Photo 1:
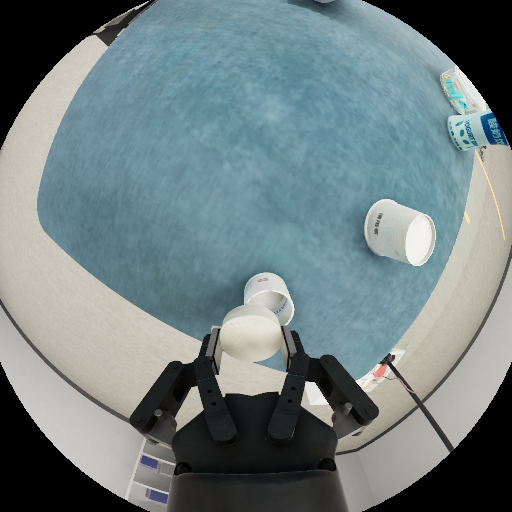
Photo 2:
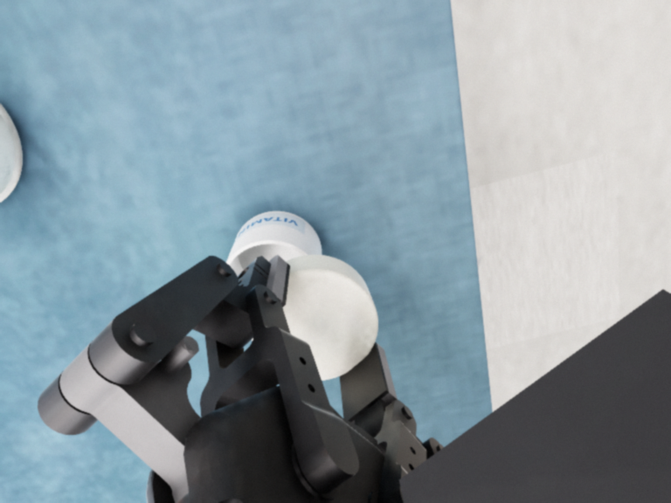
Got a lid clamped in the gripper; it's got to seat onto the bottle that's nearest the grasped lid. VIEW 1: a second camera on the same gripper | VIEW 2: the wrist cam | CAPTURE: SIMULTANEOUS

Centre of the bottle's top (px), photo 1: (269, 312)
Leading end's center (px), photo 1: (250, 328)
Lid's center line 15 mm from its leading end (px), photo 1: (251, 338)
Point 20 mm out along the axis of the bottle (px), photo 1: (271, 324)
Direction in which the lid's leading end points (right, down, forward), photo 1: [-0.03, -0.28, 0.96]
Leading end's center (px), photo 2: (313, 307)
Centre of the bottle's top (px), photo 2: (271, 287)
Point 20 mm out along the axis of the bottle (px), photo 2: (267, 308)
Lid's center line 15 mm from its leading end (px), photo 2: (314, 324)
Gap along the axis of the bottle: 10 mm
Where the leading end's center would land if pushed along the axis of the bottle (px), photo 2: (313, 297)
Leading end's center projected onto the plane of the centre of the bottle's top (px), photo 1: (250, 322)
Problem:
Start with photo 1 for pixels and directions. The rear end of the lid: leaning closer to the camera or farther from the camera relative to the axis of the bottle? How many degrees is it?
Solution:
Farther, 1 degree
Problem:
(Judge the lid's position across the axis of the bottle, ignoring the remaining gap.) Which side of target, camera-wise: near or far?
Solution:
Far.
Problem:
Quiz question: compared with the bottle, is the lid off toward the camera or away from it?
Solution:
Away from it
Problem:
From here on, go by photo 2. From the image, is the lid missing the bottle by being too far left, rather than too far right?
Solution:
No
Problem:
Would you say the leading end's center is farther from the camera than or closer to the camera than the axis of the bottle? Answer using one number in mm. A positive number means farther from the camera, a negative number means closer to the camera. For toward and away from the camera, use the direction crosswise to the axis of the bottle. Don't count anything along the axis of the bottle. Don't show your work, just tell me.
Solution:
+3
